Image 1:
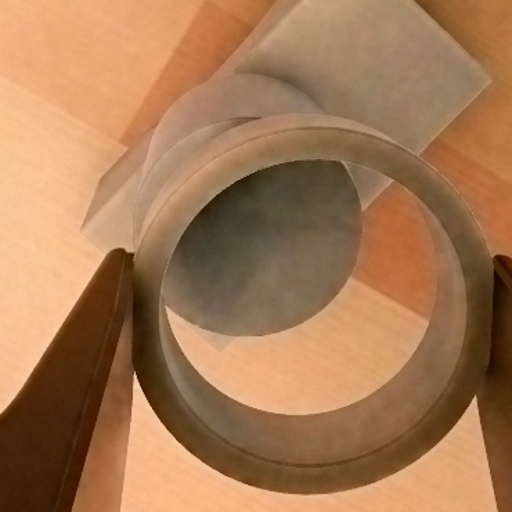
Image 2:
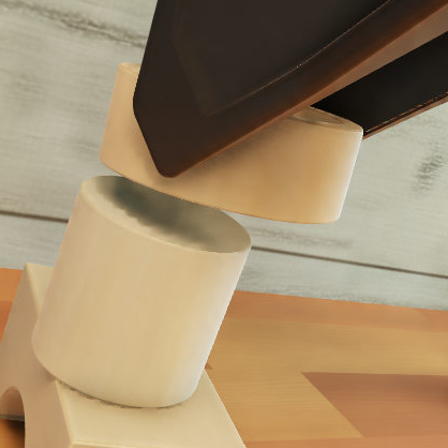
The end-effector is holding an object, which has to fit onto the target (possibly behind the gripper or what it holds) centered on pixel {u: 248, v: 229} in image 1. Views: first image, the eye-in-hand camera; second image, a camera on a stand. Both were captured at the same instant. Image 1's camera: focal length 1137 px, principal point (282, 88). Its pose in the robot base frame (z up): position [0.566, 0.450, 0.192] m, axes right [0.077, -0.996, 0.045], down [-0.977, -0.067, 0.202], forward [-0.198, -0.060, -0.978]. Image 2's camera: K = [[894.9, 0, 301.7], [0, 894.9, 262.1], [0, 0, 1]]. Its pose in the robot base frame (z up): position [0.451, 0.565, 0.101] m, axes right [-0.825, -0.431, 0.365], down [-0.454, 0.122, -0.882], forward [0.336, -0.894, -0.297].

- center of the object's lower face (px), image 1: (301, 279)
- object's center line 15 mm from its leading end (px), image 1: (314, 313)
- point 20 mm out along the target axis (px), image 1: (251, 290)
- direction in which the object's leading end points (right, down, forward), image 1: [-0.08, -0.07, 0.99]
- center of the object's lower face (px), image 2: (221, 185)
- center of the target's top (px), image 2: (168, 211)
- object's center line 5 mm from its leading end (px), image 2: (228, 156)
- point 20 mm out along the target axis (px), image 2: (210, 95)
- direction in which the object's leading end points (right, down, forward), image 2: [-0.26, 0.94, 0.23]
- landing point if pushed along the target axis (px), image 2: (208, 218)
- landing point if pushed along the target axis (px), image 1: (298, 262)
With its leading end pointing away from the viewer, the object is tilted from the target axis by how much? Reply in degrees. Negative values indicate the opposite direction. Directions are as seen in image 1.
+7
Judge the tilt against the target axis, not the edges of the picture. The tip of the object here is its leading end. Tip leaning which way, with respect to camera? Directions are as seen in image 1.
Away from the camera.
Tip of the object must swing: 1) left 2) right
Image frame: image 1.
2
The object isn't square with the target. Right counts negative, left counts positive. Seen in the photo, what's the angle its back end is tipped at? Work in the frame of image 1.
-3°
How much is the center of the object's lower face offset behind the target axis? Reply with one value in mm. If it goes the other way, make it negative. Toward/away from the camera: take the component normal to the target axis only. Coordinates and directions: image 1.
+4.9
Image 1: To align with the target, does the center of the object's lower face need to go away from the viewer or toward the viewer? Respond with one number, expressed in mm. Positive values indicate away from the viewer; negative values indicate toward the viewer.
-4.9
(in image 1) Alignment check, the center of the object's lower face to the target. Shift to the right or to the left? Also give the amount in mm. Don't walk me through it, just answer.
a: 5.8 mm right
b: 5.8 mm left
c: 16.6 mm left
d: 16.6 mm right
b
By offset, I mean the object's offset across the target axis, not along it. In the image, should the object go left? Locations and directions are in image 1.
Yes
